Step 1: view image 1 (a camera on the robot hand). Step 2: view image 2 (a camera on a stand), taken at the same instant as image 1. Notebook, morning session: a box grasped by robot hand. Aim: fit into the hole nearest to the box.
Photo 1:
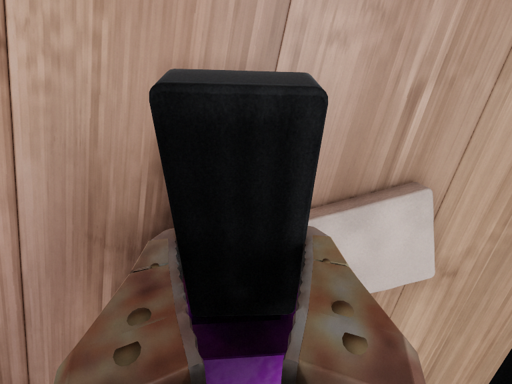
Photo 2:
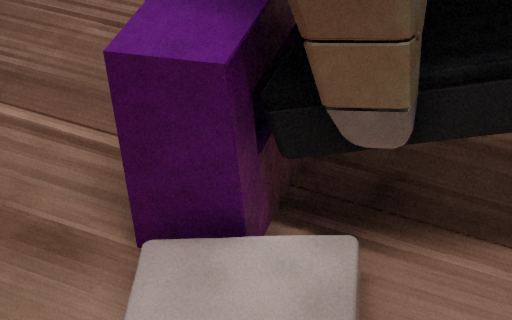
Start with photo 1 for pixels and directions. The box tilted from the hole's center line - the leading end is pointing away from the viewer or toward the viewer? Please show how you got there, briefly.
If it were straight, the box would be seen about 50° from end-on
It's seen about 34° from end-on
Its rear end leans 50 - 34 = 16° toward the viewer, so its leading end points away from the viewer
=> Away
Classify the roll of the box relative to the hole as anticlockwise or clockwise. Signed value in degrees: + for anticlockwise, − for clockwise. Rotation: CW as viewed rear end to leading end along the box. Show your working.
Across its leading end, its midline runs from (196, 298) to (289, 296)
Matched to the hole, that would run from (196, 299) to (289, 295)
So it's rolled about 1° clockwise
=> -1
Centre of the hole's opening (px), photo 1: (236, 305)
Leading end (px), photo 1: (243, 297)
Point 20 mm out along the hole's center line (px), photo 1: (235, 278)
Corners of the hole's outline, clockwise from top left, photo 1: (189, 293), (281, 288), (288, 319), (182, 325)
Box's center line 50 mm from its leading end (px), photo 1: (243, 239)
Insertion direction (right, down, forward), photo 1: [0.00, 0.94, 0.33]
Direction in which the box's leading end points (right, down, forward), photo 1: [-0.02, 0.82, 0.57]
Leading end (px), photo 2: (293, 88)
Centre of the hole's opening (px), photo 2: (282, 80)
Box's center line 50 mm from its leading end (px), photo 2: (419, 70)
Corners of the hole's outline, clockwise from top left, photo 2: (304, 9), (309, 70), (258, 156), (251, 92)
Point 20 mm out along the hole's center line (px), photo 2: (333, 86)
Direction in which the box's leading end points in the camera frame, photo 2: [-0.88, 0.10, 0.46]
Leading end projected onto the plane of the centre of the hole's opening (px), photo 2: (278, 86)
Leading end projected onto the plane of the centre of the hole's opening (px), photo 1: (243, 305)
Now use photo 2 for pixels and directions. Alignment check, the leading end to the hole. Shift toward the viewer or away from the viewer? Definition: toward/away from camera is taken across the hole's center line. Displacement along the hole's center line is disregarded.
Away
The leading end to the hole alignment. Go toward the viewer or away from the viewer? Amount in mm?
Away, 4.0 mm
